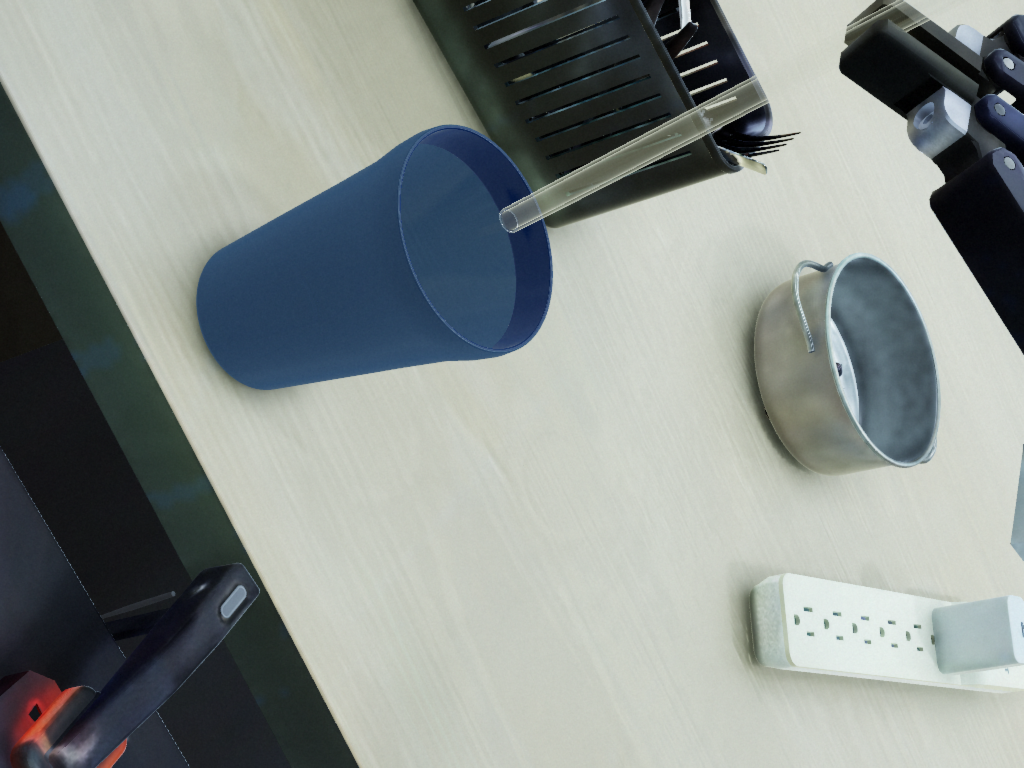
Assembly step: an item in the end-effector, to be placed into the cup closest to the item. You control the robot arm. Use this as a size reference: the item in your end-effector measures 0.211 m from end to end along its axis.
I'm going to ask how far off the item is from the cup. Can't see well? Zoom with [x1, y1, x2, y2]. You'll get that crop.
[300, 60, 680, 440]
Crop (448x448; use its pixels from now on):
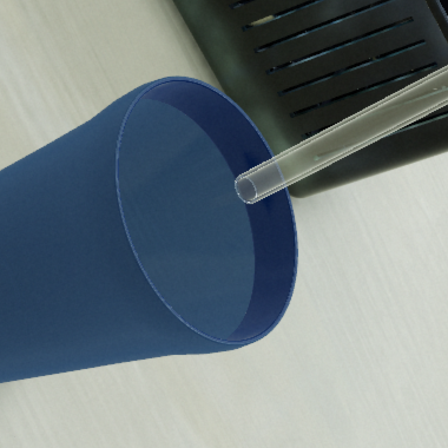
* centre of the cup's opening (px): [211, 210]
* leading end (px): [245, 189]
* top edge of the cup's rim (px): [166, 82]
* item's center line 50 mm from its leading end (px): [364, 127]
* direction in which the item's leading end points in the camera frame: [-0.68, 0.29, 0.68]
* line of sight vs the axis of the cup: 53 deg
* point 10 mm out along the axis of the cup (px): [236, 201]
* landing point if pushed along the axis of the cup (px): [203, 204]
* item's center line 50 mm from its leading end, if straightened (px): [379, 142]
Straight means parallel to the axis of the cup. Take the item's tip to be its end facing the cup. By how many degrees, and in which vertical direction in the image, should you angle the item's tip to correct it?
6° up
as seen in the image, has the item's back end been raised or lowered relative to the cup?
it's been raised.
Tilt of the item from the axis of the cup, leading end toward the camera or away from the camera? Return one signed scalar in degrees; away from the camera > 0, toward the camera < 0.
5
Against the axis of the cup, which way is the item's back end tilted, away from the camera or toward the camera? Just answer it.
toward
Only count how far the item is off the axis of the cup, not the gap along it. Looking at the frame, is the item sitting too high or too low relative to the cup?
Too high
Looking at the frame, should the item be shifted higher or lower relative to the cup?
Lower
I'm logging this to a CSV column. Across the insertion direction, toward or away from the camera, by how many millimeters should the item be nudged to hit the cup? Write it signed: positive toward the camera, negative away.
-3
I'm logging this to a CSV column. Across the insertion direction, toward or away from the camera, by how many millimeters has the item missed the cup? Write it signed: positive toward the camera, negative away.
3
